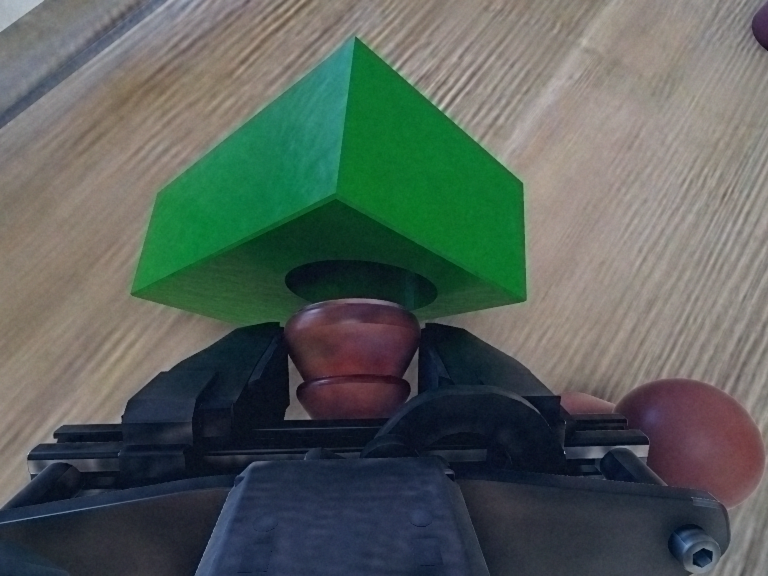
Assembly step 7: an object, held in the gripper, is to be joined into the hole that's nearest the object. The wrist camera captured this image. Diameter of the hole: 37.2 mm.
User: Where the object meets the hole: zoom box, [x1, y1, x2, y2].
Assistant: [200, 160, 510, 470]
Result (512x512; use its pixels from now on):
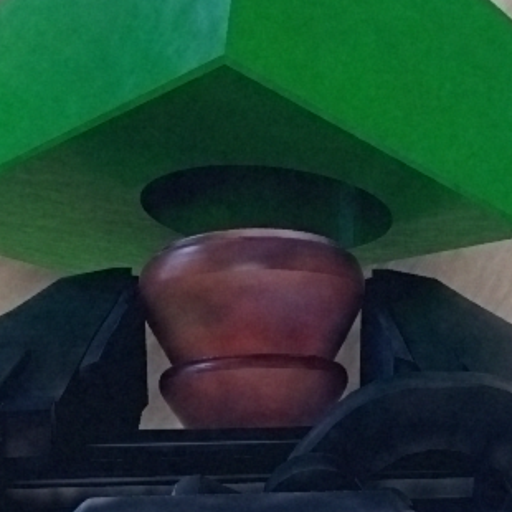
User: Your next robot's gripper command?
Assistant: Swing the object's tail end 6.6° left, pivoting on its leading end. Shift the object 1.7 mm right and 7.5 mm closer to the camera. Then slide it straight in.
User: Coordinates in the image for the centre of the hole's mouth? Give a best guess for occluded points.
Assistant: (266, 215)
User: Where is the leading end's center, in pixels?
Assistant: (251, 257)
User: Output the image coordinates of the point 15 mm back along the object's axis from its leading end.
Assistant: (253, 353)
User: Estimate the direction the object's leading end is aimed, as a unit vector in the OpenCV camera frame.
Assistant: [-0.04, -0.94, 0.33]
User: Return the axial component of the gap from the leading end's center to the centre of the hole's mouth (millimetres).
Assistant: 4.4
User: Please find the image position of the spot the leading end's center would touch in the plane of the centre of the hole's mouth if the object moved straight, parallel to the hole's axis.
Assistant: (254, 230)
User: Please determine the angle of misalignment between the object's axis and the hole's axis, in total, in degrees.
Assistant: 6.6
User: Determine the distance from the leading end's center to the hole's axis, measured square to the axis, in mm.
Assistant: 7.7
